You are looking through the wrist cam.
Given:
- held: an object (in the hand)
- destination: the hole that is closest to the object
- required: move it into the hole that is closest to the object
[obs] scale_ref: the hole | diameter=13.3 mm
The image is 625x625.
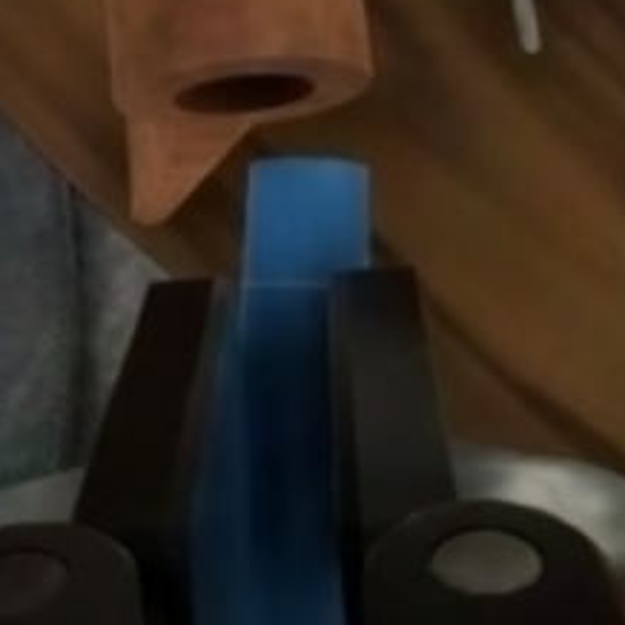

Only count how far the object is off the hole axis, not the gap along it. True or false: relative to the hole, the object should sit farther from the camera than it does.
True
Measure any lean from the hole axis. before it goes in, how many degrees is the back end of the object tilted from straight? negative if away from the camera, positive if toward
-4°
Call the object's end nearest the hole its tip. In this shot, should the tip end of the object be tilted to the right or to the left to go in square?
It should be tilted to the left.
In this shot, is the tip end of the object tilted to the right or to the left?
It's tilted to the right.
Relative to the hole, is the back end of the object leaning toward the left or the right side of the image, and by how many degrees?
Toward the left side, 8 degrees
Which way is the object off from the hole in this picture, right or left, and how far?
Right, 5.1 mm
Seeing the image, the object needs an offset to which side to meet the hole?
The left
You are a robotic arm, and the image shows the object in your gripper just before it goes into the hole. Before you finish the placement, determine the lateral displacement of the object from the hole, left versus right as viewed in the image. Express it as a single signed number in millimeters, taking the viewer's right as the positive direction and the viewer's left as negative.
+5.1 mm
